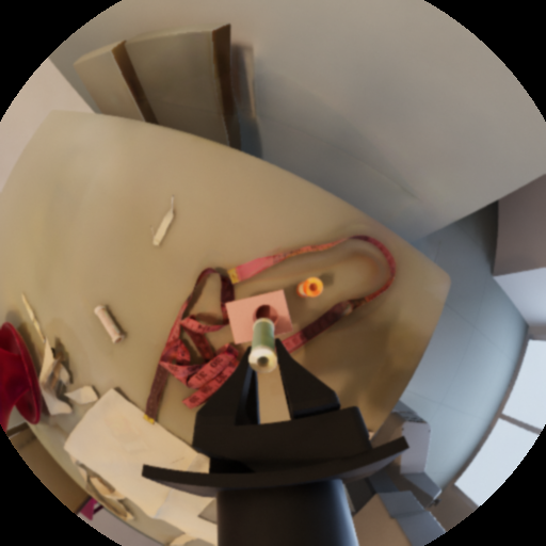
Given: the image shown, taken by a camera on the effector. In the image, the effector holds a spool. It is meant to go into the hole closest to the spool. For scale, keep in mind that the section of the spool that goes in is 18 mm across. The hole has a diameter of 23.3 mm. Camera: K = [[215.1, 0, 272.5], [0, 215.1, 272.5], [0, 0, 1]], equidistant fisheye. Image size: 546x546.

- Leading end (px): [263, 327]
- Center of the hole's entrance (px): [265, 317]
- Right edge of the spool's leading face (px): [274, 327]
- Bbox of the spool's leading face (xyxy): [253, 317, 274, 336]
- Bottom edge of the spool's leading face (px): [263, 336]
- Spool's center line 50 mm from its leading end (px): [263, 356]
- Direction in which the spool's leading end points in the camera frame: [-0.03, -0.14, 0.99]

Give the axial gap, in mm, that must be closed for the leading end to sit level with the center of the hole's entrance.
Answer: Hard to tell from nearly end-on: probably 0 to 19 mm. A side view would help.
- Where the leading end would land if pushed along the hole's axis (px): [264, 325]
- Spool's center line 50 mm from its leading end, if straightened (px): [259, 336]

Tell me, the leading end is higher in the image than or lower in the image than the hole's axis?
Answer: Lower

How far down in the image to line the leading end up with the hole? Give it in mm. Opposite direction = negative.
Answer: -7

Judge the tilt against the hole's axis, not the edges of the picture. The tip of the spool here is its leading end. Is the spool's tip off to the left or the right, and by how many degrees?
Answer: The left, 2.4°

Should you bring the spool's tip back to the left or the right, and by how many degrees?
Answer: The right, 2.4°

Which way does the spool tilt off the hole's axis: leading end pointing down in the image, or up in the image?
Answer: Up

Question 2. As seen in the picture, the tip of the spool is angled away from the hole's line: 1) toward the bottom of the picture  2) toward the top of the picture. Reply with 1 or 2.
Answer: 2
